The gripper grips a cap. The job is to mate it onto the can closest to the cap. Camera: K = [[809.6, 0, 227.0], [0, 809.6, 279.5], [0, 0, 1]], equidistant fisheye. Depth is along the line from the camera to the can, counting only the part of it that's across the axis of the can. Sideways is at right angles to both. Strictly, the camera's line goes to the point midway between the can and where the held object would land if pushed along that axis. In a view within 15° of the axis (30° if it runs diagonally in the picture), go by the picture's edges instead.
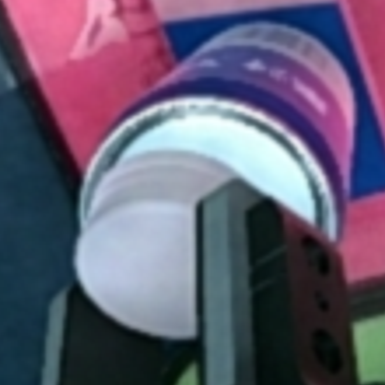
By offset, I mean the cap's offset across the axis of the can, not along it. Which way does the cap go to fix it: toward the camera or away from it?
Away from the camera, 2.7 mm.
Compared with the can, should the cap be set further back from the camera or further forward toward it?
Further back
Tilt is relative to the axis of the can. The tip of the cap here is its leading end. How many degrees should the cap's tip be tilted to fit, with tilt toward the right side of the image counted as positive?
11°
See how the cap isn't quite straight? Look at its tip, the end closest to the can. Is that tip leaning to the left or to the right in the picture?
Left
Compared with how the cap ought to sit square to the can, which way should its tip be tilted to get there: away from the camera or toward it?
Away from the camera
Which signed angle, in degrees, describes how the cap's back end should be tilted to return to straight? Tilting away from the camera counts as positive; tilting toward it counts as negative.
-16°
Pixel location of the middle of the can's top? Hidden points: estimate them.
(206, 222)
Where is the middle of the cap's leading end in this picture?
(179, 221)
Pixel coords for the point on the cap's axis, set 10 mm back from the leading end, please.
(170, 258)
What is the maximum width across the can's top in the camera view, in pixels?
219 px
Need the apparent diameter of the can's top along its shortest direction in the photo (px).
199 px
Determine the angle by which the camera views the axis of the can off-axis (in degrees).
24°
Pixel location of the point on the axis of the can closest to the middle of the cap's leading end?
(195, 244)
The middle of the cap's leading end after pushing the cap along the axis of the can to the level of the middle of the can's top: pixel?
(192, 200)
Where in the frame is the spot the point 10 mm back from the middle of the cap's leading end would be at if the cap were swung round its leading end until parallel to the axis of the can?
(166, 242)
